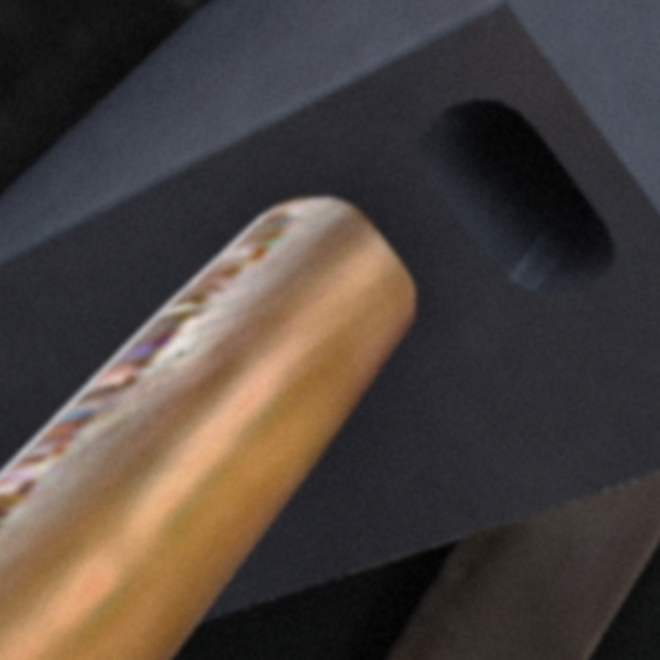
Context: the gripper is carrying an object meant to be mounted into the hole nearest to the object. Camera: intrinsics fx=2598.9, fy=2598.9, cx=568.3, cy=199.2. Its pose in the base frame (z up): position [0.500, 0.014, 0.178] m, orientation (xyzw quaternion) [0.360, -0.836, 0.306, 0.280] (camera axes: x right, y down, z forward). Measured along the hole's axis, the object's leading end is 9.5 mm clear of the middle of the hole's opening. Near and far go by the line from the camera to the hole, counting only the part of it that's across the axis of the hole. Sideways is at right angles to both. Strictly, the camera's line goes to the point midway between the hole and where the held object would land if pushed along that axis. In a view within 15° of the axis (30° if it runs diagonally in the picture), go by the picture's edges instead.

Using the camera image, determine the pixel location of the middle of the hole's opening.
x=514, y=199
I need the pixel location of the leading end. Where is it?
x=347, y=255
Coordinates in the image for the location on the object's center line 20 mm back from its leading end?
x=172, y=461
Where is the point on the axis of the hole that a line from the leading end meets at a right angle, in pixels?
x=445, y=285
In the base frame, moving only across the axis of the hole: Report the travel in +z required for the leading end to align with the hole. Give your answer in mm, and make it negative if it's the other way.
5
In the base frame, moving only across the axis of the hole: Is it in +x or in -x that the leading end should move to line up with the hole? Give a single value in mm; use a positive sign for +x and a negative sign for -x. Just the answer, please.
-4
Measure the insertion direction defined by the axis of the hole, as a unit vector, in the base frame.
[0.00, -1.00, 0.00]
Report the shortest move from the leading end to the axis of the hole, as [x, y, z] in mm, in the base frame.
[-4.4, 0.0, 5.2]
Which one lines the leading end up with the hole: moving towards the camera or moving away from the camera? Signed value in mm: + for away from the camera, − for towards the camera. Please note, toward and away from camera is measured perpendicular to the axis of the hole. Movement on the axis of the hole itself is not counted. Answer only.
-4
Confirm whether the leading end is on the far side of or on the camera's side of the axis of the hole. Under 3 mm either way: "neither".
far side
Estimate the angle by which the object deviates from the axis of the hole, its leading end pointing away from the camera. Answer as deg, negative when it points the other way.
-1
